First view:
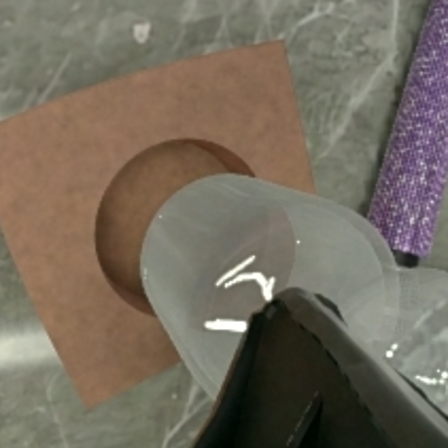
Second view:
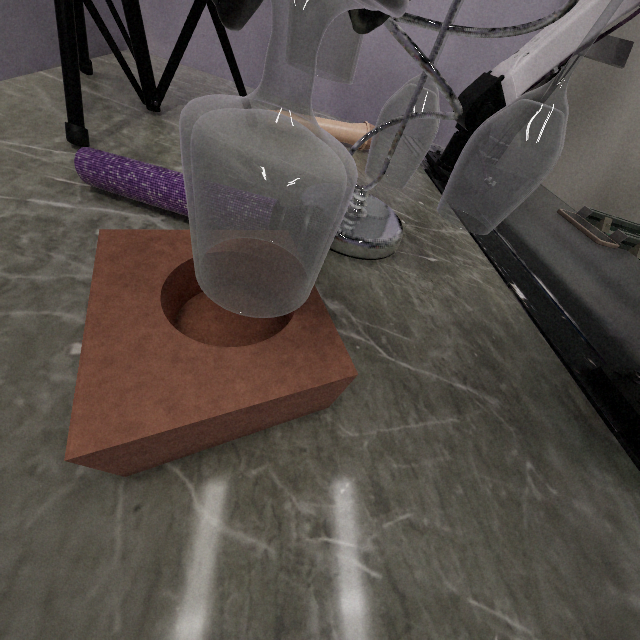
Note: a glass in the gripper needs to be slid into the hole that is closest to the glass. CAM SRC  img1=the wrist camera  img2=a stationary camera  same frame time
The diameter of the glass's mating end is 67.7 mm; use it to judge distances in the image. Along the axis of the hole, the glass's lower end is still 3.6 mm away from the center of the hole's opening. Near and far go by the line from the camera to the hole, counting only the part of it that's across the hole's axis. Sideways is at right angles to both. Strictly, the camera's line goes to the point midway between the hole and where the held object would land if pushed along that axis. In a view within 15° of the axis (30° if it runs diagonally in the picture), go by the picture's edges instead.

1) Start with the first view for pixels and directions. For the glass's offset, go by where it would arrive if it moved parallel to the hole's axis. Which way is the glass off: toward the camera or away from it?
Away from the camera, 19 mm.

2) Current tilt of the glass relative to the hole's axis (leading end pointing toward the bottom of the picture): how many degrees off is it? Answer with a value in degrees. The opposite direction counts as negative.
-3

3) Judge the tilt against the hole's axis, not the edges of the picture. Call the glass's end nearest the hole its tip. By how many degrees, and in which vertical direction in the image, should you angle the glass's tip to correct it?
3° down
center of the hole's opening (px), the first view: x=185, y=231
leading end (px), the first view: x=224, y=258
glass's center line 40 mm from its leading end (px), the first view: x=263, y=288
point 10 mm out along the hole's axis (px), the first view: x=193, y=234
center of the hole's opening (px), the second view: x=234, y=292
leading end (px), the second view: x=257, y=272
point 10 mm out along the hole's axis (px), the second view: x=234, y=279
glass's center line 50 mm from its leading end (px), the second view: x=270, y=192
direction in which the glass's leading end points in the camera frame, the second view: [-0.31, 0.57, 0.76]
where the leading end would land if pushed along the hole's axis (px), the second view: x=257, y=277
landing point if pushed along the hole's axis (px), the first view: x=221, y=257
